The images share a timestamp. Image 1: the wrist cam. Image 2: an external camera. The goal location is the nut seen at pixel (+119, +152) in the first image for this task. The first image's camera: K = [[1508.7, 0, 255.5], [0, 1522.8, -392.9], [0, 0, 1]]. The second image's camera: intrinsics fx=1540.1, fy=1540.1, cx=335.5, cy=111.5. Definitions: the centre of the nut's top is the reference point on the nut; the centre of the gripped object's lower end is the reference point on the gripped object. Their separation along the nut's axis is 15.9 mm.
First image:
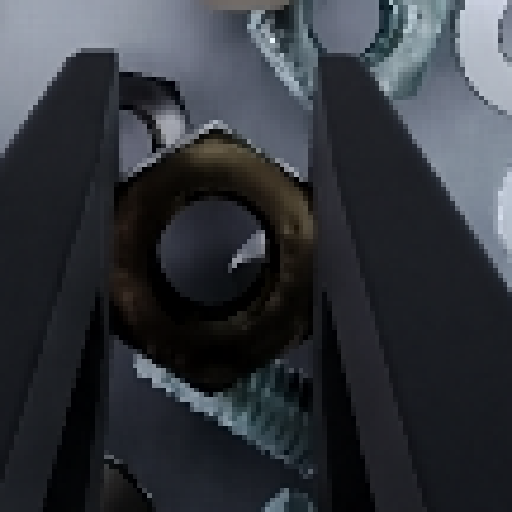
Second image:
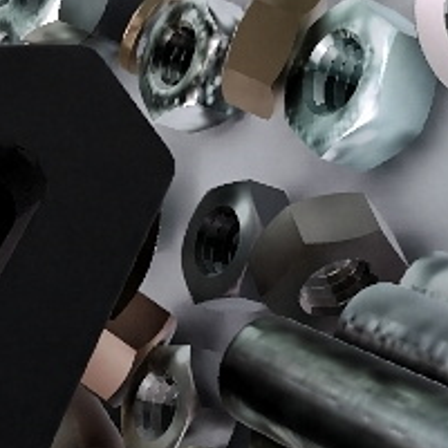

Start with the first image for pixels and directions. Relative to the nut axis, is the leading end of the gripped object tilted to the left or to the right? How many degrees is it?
7.0 deg right
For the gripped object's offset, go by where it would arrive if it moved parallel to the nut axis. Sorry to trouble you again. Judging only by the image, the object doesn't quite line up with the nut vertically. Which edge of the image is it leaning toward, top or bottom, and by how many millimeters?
Bottom, 5.2 mm
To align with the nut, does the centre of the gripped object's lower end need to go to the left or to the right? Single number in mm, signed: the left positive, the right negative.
5.5
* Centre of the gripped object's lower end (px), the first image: (211, 244)
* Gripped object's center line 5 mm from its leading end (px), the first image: (213, 255)
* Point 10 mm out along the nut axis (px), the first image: (129, 162)
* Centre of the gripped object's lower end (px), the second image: (122, 234)
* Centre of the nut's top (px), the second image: (217, 240)
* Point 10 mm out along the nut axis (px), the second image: (139, 218)
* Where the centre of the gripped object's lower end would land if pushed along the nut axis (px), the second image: (252, 271)
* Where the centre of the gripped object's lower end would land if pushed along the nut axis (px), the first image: (185, 219)
